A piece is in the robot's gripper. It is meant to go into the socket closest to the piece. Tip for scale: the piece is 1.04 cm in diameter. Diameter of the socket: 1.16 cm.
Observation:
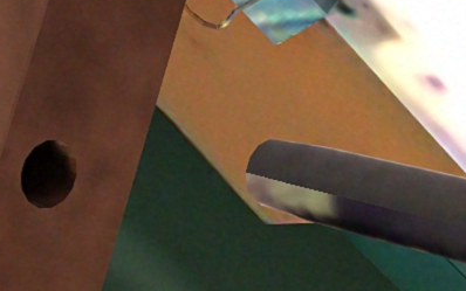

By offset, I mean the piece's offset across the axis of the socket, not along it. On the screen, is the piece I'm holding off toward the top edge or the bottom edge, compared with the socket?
top
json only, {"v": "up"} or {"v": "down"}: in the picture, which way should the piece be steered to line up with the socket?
{"v": "down"}
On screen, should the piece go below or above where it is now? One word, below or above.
below
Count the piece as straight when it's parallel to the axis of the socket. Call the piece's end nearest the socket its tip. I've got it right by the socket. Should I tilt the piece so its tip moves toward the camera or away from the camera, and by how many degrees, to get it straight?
Tip toward the camera, 4°
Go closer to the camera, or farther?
Closer.
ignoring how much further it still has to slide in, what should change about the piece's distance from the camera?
make it closer
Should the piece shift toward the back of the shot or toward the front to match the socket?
Toward the front
